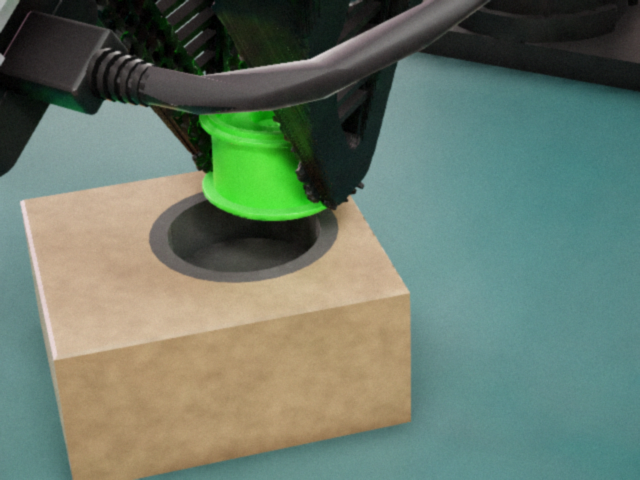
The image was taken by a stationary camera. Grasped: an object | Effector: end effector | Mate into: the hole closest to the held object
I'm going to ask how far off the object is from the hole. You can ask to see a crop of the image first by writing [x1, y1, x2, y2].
[50, 70, 440, 460]
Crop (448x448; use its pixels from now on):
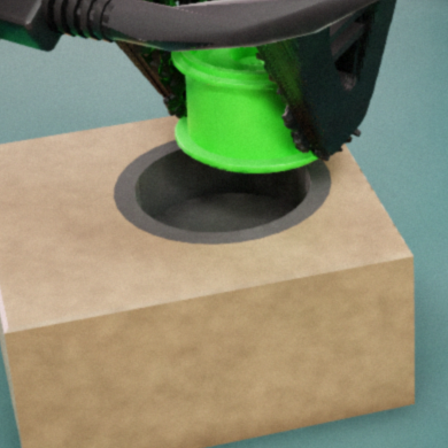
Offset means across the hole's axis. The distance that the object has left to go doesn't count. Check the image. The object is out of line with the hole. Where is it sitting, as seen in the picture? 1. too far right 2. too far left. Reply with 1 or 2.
1
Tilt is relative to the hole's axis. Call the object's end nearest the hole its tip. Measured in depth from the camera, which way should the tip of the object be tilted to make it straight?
Away from the camera
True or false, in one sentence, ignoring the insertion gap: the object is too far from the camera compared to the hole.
True, it is too far from the camera.
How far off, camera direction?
7.3 mm too far from the camera.
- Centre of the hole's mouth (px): (222, 184)
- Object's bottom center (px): (258, 138)
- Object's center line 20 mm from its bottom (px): (256, 50)
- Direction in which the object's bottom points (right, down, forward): [0.01, 0.88, 0.48]
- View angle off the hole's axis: 59°
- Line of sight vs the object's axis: 63°
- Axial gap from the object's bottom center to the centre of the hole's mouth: 6.1 mm
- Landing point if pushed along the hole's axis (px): (260, 164)
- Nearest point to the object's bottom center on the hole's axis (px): (220, 159)
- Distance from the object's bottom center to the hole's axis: 10.9 mm
